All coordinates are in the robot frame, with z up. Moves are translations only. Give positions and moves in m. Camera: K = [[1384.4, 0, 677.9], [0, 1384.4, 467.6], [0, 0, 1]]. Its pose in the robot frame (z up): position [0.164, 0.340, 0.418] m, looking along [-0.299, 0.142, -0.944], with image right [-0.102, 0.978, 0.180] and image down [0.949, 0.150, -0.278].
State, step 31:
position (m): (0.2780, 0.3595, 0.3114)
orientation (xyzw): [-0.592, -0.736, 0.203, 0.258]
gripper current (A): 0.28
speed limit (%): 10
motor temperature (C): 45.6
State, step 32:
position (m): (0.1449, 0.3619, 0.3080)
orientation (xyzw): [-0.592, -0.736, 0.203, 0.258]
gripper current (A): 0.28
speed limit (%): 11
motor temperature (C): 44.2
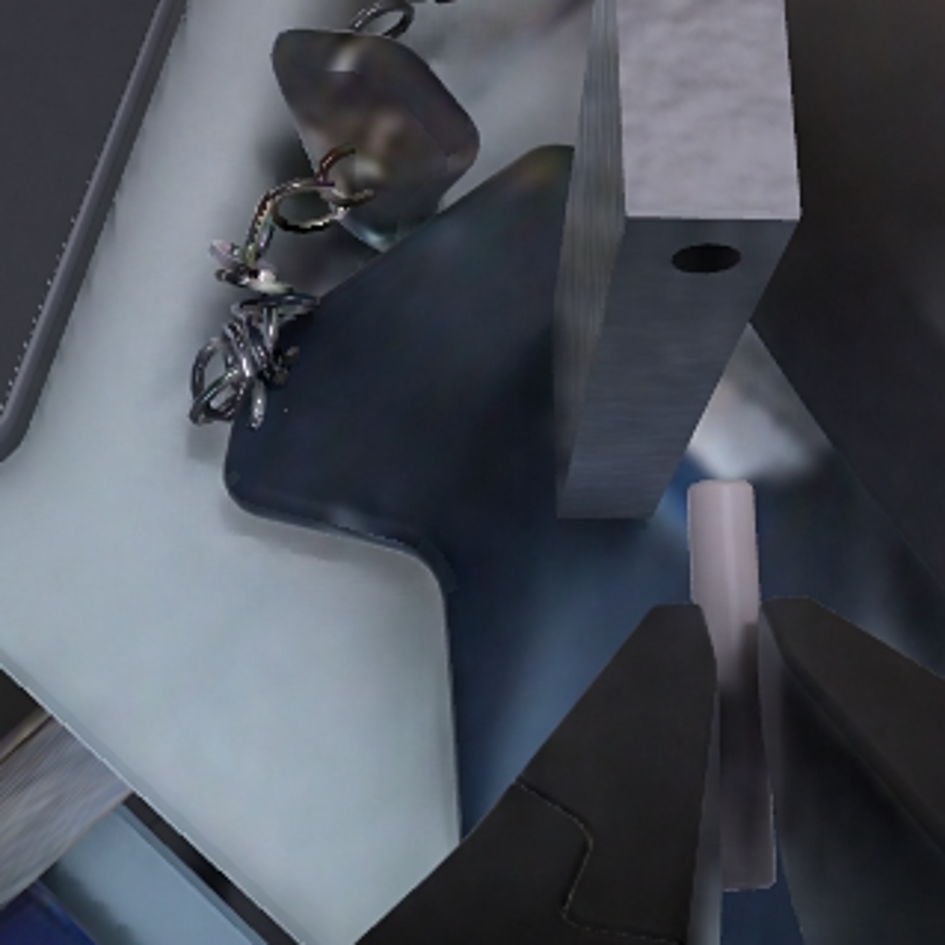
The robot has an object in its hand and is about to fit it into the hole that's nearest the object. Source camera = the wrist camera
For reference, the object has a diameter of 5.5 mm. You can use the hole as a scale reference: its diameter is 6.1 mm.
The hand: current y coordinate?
0.3619 m
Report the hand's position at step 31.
(0.2780, 0.3595, 0.3114)
